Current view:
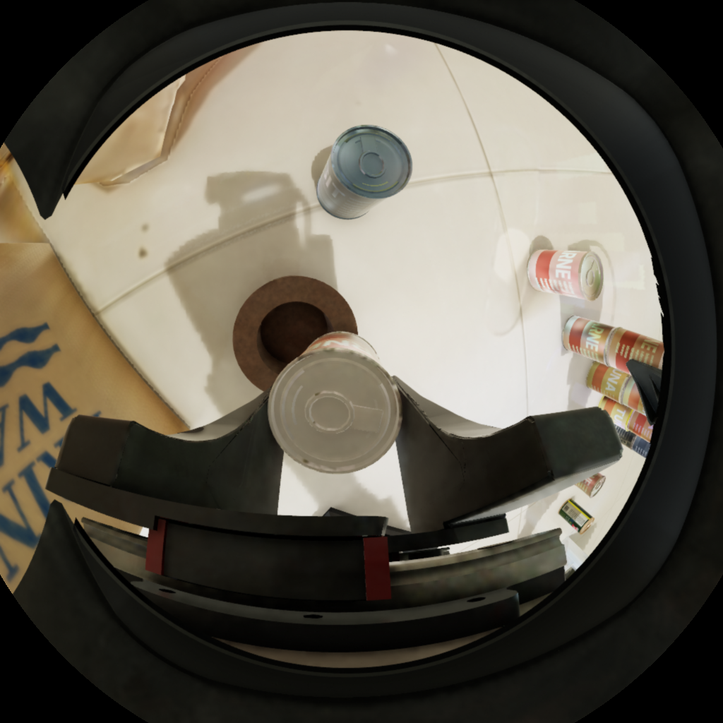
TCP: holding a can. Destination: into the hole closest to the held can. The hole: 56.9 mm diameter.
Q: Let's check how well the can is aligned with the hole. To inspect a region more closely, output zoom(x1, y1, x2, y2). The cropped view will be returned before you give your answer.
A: zoom(140, 180, 430, 470)
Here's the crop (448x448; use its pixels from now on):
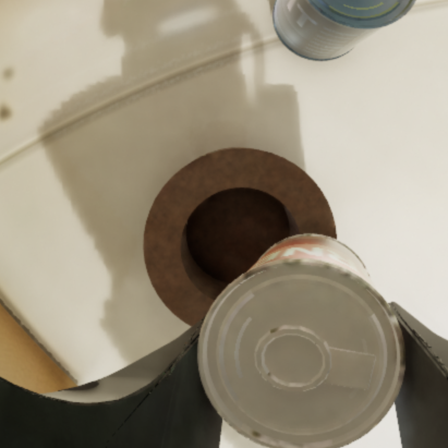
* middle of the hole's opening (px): [241, 248]
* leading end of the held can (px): [309, 296]
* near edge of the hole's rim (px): [217, 192]
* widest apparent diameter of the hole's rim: 121 px
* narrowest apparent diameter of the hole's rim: 117 px
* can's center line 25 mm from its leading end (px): [308, 310]
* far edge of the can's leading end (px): [331, 352]
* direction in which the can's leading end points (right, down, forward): [-0.04, -0.17, 0.98]
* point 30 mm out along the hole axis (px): [244, 265]
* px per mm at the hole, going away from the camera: 2.1

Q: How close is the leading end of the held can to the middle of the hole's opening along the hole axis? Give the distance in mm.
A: Hard to tell from nearly end-on: about 19 to 41 mm. A look from the side would settle it.
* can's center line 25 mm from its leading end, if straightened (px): [323, 319]
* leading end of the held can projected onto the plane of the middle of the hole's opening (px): [298, 276]

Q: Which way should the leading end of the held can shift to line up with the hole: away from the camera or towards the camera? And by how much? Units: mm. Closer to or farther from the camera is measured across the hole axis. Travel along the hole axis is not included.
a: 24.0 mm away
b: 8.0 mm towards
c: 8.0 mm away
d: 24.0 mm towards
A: d

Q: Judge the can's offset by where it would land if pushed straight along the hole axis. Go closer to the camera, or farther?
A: Closer.

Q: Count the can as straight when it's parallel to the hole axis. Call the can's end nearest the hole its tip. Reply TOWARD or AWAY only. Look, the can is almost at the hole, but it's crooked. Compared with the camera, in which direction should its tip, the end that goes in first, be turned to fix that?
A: TOWARD

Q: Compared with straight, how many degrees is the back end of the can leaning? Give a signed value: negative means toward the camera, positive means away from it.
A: -11.8°

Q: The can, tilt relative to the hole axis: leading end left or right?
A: right

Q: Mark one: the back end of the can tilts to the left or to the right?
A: left
